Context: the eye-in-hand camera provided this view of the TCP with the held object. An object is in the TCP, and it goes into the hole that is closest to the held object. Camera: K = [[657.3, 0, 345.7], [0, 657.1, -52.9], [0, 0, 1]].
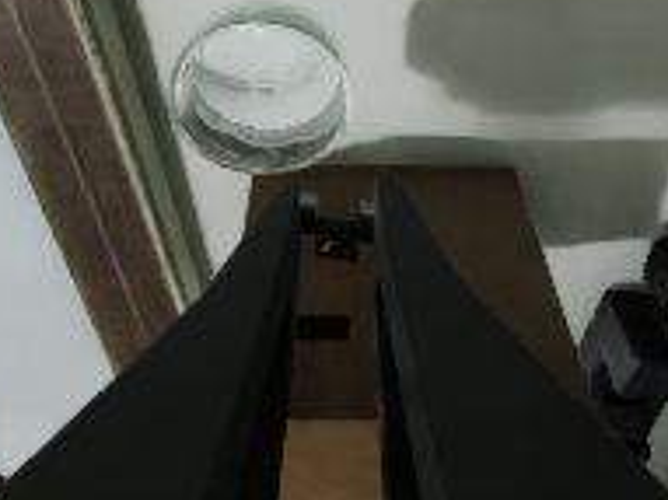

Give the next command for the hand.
Twist the object 10.3° counterclockwise, as seen from its rear end. Shift the object 4.8 mm left and 1.7 mm farther from the camera. Then slide it straight in.
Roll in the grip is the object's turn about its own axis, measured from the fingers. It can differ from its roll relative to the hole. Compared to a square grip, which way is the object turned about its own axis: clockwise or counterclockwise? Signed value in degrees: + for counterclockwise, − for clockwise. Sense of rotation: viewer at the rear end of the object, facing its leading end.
-9.1
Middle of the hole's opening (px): (308,327)
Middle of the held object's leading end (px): (336,257)
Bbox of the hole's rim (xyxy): [265, 315, 351, 339]
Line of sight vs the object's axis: 41.3°
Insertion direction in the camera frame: [-0.02, 0.91, 0.41]
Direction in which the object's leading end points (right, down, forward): [-0.01, 0.92, 0.40]
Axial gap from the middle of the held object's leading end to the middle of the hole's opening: 19.6 mm
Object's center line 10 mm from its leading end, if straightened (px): (337,212)
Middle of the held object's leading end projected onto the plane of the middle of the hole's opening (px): (335,335)
